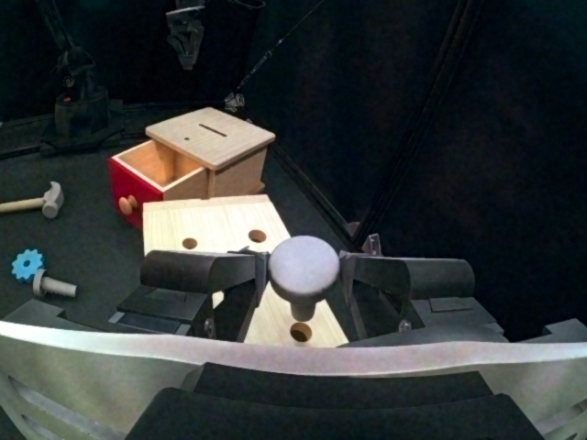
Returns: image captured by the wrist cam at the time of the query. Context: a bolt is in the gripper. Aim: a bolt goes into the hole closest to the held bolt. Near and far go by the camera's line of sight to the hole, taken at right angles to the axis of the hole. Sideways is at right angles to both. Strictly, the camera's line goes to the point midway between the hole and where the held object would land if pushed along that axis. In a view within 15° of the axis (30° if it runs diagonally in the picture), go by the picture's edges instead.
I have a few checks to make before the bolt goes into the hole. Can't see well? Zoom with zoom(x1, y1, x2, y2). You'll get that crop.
zoom(260, 250, 380, 370)
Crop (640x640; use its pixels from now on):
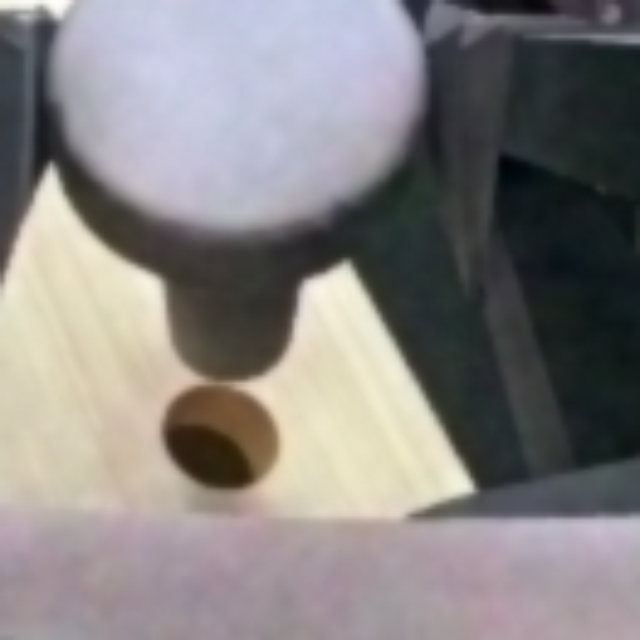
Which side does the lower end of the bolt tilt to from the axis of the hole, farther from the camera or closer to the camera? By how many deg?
Farther, 14°
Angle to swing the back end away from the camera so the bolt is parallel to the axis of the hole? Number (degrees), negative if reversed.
+14
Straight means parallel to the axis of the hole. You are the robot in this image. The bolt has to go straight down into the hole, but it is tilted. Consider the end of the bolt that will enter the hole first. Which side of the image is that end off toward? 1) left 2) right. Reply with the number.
2
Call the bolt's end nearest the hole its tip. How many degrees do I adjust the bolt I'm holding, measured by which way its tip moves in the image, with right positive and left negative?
-10°
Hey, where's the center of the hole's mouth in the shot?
(221, 435)
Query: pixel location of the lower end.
(230, 327)
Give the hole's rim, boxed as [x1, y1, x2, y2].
[162, 383, 279, 490]
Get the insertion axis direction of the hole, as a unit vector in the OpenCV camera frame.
[-0.25, 0.74, 0.62]
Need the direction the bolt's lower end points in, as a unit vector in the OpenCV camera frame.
[0.02, 0.68, 0.74]
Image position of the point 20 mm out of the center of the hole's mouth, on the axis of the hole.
(266, 360)
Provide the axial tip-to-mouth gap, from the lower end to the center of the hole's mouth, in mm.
24 mm
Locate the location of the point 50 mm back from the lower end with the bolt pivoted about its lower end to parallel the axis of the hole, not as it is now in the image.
(376, 49)
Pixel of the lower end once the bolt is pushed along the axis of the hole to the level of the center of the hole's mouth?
(179, 421)
